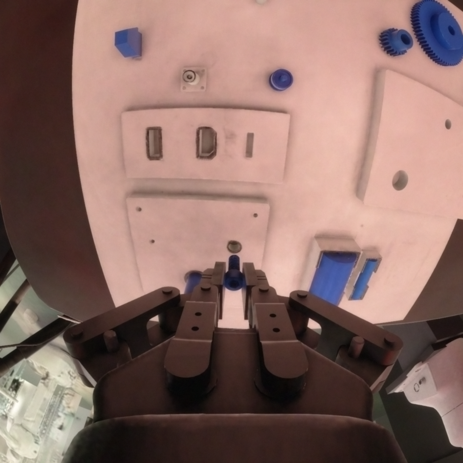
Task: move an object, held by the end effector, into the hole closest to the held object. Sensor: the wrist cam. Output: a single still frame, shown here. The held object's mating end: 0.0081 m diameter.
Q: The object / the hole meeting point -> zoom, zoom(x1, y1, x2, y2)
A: zoom(190, 210, 290, 310)
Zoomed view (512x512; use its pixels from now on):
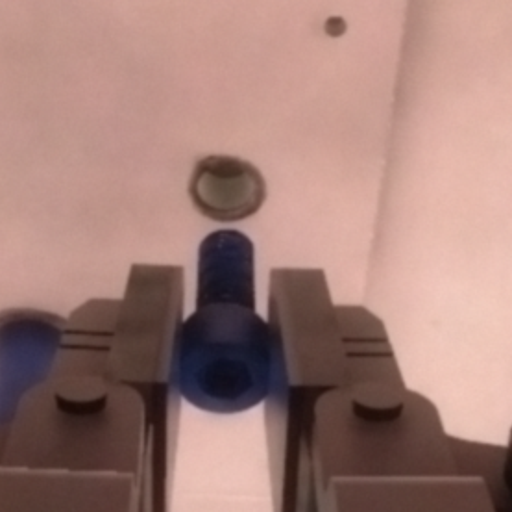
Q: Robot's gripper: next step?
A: It's lined up and straight, so push it straight in.
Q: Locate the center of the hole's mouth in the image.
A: [225, 189]
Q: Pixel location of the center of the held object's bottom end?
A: [226, 249]
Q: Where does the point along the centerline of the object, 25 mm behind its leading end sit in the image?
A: [224, 364]
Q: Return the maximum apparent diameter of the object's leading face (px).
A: 56 px
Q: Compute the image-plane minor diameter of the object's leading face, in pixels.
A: 45 px
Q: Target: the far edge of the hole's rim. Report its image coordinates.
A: [224, 212]
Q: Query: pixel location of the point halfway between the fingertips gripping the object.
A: [225, 357]
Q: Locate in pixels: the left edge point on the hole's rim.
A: [197, 188]
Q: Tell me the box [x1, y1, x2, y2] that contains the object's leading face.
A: [198, 227, 254, 271]
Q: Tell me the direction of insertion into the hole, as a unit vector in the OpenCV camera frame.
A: [0.03, -0.49, 0.87]
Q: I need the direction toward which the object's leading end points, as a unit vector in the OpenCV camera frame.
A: [0.02, -0.49, 0.87]
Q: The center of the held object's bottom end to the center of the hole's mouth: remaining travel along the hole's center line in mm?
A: 15.9 mm
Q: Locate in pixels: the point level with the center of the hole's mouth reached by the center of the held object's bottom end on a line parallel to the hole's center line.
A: [228, 189]
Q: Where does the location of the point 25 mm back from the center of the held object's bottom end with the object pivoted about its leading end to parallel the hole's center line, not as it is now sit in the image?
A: [222, 364]
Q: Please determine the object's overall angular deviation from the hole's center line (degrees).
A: 0°
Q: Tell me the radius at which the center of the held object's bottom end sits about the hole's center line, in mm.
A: 0.4 mm
